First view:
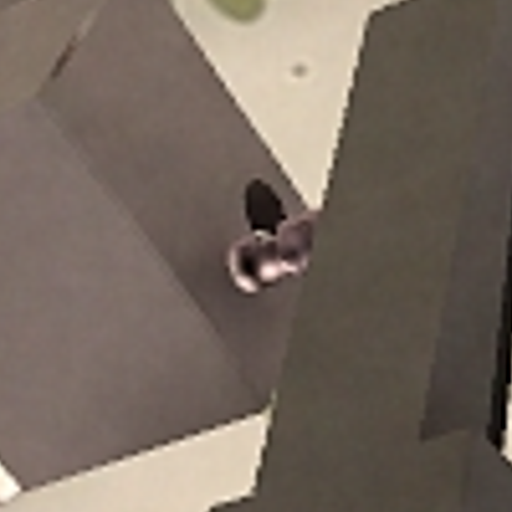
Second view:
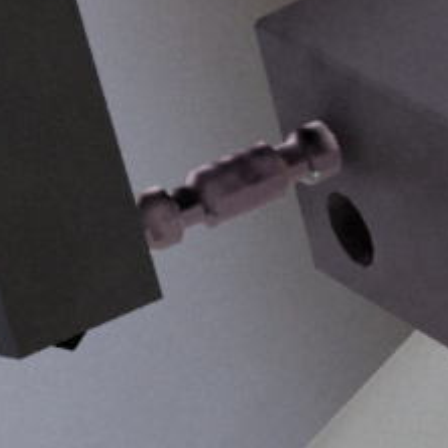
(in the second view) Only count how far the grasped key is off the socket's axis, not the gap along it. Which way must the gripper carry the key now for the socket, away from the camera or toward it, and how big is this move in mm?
Away from the camera, 4.5 mm.
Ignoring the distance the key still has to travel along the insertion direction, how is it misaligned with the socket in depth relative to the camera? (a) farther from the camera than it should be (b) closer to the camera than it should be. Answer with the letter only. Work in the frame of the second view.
b
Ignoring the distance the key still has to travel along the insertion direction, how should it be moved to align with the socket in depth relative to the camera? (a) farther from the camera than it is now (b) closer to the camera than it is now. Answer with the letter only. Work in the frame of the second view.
a
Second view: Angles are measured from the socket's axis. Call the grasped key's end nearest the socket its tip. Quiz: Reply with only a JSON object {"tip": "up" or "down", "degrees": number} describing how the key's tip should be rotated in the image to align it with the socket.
{"tip": "up", "degrees": 2}
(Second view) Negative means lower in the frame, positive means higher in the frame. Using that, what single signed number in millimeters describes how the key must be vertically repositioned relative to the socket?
-7.4 mm
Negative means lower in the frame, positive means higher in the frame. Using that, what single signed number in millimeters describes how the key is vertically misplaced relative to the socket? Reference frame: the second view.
+7.4 mm
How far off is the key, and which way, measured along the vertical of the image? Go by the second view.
7.4 mm toward the top
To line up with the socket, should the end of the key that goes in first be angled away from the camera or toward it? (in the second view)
toward
